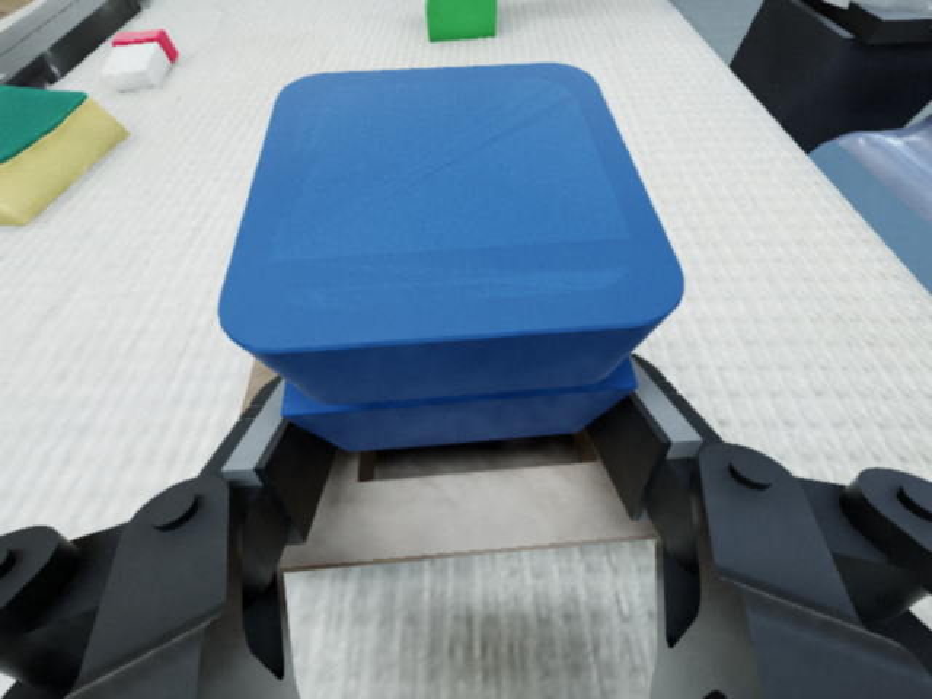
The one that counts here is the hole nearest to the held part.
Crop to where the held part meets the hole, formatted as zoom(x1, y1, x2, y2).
zoom(210, 30, 790, 610)
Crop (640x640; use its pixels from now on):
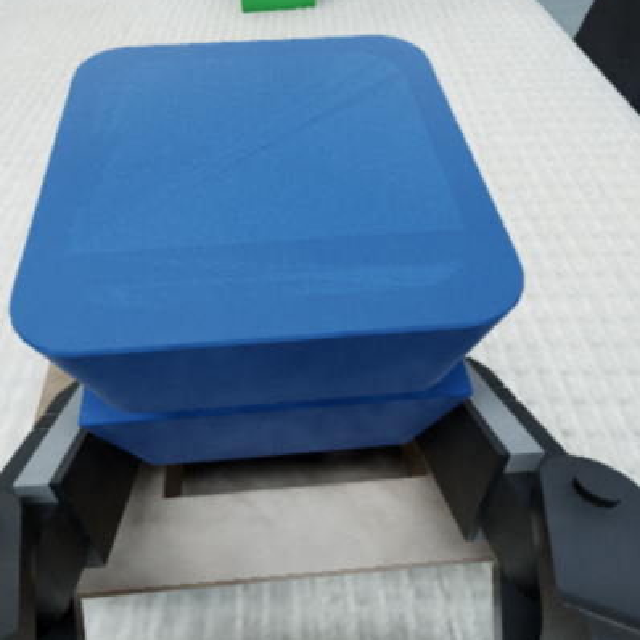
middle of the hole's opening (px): (285, 369)
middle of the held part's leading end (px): (272, 342)
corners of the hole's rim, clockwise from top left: (179, 290), (375, 275), (428, 476), (163, 498)
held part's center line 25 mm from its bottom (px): (269, 290)
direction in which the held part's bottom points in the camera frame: [0.00, 0.44, 0.90]
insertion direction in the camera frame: [0.02, 0.50, 0.86]
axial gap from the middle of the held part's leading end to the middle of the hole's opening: 4 mm
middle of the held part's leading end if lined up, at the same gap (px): (285, 363)
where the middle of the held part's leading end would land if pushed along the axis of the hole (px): (273, 348)
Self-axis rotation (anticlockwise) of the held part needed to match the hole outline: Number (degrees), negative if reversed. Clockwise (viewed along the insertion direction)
0
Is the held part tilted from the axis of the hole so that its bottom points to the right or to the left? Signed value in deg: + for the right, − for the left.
-1
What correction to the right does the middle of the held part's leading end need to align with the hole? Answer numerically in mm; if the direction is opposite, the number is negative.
3
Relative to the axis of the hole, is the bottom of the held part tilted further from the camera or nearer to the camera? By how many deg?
further, 4°
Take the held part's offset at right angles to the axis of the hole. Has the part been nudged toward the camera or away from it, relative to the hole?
Away from it
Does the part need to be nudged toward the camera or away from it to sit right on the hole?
Toward it
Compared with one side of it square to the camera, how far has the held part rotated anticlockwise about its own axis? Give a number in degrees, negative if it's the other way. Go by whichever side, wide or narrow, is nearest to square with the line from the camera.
1
